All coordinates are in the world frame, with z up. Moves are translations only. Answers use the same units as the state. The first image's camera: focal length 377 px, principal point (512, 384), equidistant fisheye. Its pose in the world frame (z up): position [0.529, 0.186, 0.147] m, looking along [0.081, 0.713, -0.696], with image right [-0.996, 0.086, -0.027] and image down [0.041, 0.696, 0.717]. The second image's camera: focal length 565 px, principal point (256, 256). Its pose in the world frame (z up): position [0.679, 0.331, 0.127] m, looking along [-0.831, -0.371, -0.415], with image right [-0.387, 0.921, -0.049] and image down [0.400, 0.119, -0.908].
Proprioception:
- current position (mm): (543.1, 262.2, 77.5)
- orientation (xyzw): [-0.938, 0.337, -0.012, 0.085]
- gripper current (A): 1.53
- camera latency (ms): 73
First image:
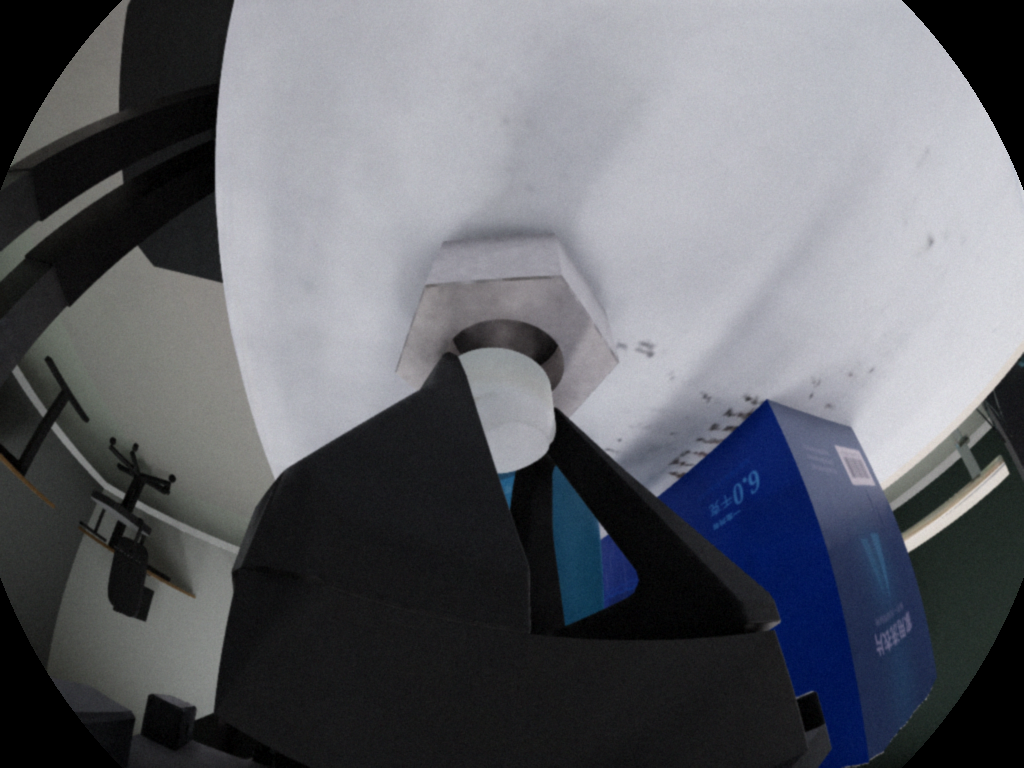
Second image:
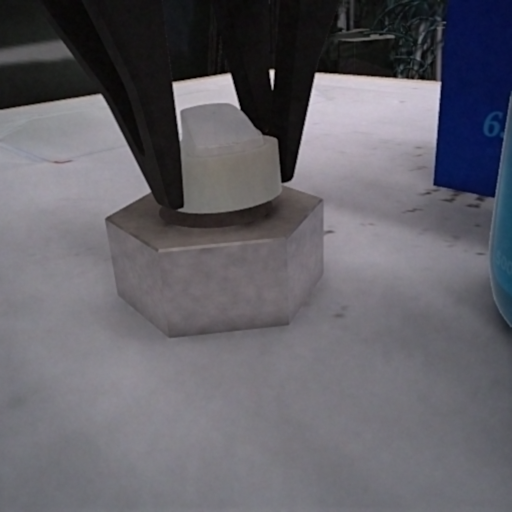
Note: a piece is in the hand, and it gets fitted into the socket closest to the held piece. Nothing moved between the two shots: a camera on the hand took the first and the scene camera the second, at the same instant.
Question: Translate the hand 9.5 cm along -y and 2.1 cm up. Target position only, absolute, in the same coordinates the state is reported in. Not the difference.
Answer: (543.1, 167.2, 98.5)
